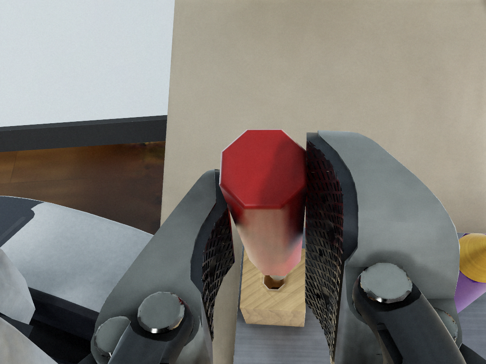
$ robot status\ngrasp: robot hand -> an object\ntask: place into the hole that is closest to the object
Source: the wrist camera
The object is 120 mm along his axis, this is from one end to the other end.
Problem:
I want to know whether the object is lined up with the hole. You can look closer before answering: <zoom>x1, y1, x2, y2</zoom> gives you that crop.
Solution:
<zoom>220, 210, 320, 310</zoom>
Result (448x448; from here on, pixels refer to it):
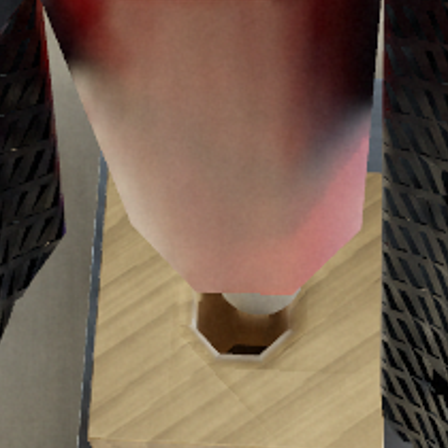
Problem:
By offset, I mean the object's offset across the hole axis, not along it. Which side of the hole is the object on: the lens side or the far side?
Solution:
the lens side
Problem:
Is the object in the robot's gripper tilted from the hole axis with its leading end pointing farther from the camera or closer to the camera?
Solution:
Farther
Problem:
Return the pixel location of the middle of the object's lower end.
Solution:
(259, 271)
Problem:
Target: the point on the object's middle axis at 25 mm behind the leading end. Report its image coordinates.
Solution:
(252, 220)
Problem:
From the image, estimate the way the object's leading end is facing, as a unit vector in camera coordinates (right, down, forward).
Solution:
[0.09, 0.35, 0.93]
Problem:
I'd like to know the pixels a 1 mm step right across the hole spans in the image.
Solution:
9.6
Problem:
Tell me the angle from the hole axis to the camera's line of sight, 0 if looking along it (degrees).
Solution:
17
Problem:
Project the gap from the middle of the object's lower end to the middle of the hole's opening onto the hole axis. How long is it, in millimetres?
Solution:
17.8 mm
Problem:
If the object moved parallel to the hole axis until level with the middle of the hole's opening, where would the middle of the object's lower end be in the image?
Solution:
(264, 324)
